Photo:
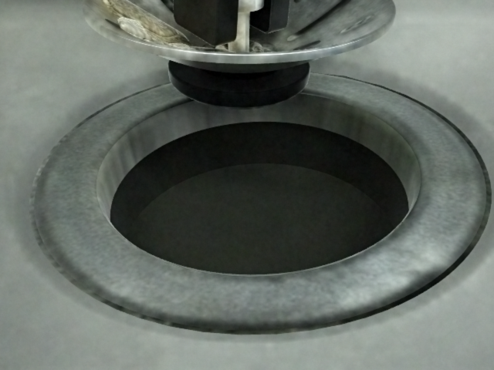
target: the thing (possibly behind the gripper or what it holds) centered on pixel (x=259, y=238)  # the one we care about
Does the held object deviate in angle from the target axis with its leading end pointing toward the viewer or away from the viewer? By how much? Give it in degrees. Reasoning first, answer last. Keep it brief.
If it were straight, the held object would be seen about 66° from end-on
It's seen about 65° from end-on
Its back end leans 66 - 65 = 1° toward the viewer, so its leading end points away from the viewer
Final answer: Away, 1°
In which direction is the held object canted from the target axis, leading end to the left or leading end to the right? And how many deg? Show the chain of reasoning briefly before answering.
Leading end at [239, 83]
20 mm back along its center line: [239, 17]
If it were straight, that would be at [235, 16]
The difference has a component of 4.5 px to the right
At about 3.57 px/mm, that's 4.5 / 3.57 = 1.3 mm
Its back end leans asin(1.3 / 20) = 4° that way, so its leading end points to the left
Final answer: Left, 4°
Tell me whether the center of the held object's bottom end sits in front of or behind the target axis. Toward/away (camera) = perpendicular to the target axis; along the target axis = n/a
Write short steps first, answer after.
Leading end at [239, 83], target at [259, 238]
Gap along the axis ≈ 40.0 mm
Pushed straight on, it lands at [244, 188]
Its miss has a component of 50.5 px away from the viewer
Scale that way ≈ 1.91 px/mm
Offset = 50.5 / 1.91 = 26.4 mm
Final answer: Behind
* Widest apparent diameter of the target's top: 277 px
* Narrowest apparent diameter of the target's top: 191 px
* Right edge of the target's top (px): [395, 232]
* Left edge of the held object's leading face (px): [176, 82]
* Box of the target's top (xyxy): [122, 163, 398, 355]
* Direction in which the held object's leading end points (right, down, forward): [-0.02, 0.80, 0.60]
